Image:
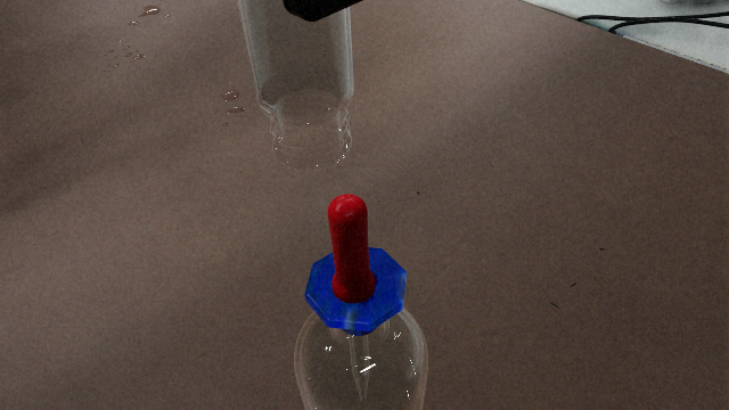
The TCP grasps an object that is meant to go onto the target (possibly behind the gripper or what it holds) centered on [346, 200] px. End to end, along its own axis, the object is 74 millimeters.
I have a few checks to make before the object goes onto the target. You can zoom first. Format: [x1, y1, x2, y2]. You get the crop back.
[250, 20, 440, 210]
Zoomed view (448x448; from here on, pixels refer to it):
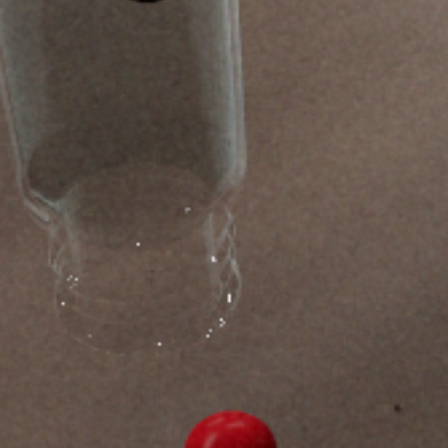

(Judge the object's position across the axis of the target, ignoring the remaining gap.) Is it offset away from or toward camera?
Away

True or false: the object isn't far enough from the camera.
False

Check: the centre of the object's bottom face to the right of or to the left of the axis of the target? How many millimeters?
Left, 8 mm

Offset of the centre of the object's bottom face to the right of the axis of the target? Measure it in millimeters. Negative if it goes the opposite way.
-8
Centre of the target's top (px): (228, 426)
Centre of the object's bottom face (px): (148, 299)
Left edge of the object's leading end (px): (55, 308)
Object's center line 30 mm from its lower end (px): (121, 81)
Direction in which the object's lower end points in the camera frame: [0.04, 0.72, 0.70]
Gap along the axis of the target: 17 mm
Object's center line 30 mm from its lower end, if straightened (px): (120, 82)
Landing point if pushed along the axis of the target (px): (161, 397)
